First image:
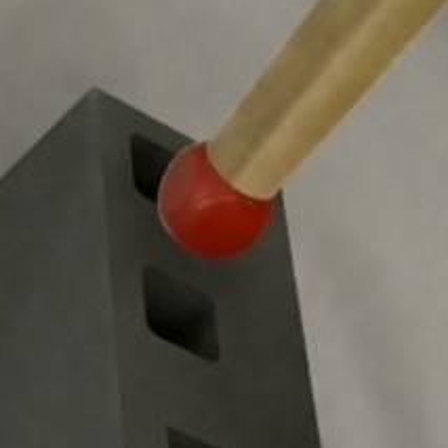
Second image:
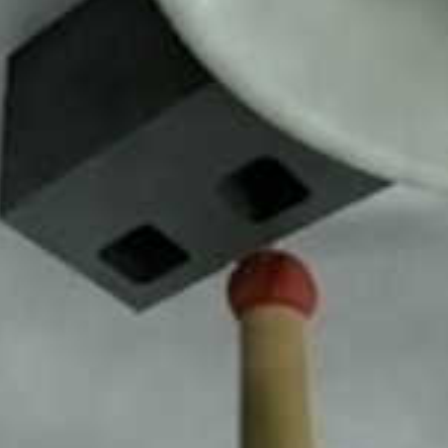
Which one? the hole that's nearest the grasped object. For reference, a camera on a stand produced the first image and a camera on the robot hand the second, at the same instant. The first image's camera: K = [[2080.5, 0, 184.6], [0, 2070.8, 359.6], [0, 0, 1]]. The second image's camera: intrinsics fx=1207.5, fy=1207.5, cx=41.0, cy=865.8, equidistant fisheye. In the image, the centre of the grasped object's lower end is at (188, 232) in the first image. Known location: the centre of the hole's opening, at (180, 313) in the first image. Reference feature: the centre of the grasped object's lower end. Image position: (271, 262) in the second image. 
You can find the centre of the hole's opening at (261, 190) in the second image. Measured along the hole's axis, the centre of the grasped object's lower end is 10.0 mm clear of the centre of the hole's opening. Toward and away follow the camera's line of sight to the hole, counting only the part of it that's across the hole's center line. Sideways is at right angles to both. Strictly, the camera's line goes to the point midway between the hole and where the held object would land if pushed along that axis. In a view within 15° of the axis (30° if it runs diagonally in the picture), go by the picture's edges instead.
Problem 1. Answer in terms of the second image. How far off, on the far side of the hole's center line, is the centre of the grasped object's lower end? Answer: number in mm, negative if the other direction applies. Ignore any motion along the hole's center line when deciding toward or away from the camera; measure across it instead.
8

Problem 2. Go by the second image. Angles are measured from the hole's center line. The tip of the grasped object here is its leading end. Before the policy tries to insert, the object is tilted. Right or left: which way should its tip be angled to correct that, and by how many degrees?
Left, 2.3 degrees

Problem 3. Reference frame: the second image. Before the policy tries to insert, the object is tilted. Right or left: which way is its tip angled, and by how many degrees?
Right, 2.3 degrees

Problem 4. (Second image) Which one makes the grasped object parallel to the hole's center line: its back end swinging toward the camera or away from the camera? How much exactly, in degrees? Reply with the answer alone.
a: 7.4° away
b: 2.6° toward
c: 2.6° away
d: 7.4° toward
d

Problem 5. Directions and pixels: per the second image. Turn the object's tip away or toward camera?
away
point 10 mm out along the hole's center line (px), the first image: (228, 272)
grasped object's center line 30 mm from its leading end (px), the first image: (322, 70)
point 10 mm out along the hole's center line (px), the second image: (266, 232)
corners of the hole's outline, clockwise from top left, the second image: (206, 186), (269, 152), (316, 195), (254, 226)
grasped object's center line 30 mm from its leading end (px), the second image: (277, 419)
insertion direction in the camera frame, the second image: [0.03, -0.97, 0.23]
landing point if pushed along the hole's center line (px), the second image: (266, 220)
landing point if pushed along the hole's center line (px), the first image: (141, 274)

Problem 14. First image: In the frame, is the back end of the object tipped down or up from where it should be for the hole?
up

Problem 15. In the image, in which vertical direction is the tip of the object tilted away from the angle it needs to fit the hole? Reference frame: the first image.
Down
